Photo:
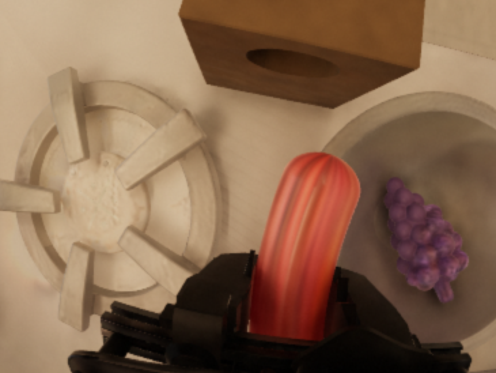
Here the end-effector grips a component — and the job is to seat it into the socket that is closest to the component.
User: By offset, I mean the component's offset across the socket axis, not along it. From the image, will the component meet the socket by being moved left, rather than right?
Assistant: Yes
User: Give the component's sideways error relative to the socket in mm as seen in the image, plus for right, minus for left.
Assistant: +14 mm
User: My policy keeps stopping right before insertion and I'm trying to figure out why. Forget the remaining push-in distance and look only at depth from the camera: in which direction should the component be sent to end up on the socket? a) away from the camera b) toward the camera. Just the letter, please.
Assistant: b
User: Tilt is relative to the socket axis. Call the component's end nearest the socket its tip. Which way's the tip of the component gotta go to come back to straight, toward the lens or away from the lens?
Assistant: Away
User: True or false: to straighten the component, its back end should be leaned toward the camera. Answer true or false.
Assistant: true
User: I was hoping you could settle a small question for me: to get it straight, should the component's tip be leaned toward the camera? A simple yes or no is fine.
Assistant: No
